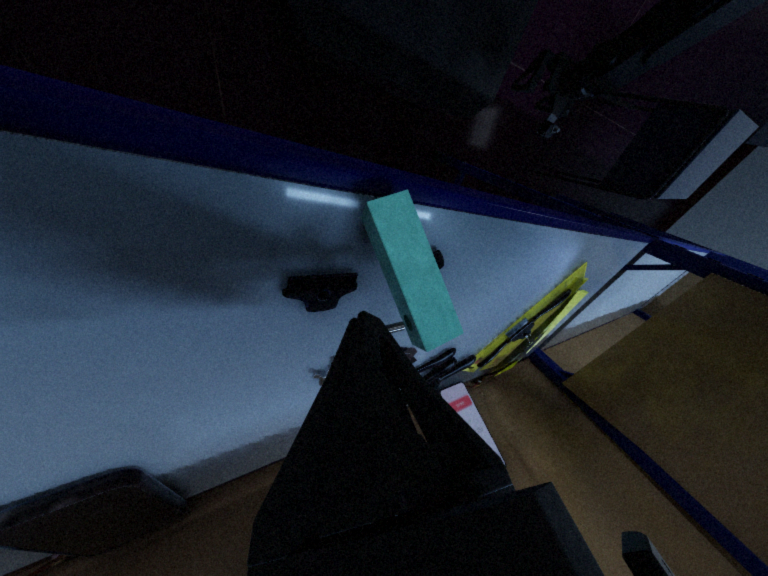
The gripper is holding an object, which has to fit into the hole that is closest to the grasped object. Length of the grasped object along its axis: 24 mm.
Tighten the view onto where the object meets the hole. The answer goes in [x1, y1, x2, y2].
[360, 280, 460, 380]
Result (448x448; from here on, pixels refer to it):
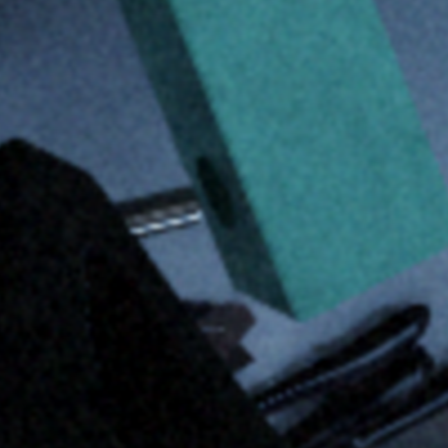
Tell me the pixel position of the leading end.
(197, 203)
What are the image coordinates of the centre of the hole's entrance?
(214, 192)
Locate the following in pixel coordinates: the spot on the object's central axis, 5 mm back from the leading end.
(158, 212)
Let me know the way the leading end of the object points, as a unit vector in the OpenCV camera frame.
[0.96, -0.19, 0.19]
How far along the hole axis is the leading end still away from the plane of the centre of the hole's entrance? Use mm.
3 mm
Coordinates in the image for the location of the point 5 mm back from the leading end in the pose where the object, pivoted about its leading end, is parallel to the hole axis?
(161, 220)
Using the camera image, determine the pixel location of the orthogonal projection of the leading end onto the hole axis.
(192, 202)
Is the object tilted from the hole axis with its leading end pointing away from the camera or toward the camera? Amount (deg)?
1 deg toward
